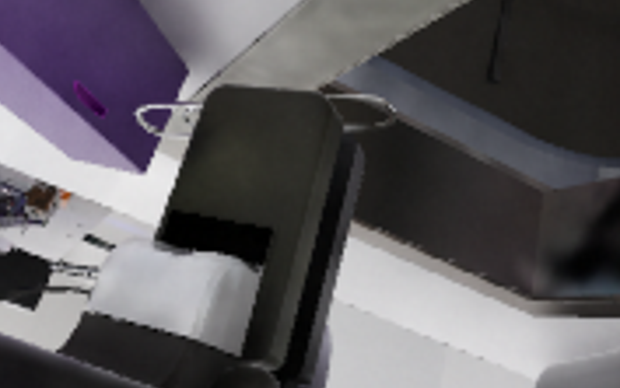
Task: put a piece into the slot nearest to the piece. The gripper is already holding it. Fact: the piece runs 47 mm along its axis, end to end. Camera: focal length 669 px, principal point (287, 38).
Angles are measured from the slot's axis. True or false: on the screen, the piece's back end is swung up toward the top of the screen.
True

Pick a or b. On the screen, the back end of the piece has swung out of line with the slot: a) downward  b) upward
b

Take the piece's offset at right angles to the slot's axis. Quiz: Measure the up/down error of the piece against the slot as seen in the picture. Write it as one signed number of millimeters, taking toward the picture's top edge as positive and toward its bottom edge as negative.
-2 mm

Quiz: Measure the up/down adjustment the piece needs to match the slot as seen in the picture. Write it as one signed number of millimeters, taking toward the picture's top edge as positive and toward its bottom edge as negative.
+2 mm
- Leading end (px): (138, 121)
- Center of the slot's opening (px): (90, 101)
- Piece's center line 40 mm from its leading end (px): (353, 117)
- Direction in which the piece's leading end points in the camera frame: [-0.93, 0.06, 0.35]
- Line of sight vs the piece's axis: 56.5°
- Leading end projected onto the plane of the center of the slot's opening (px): (88, 111)
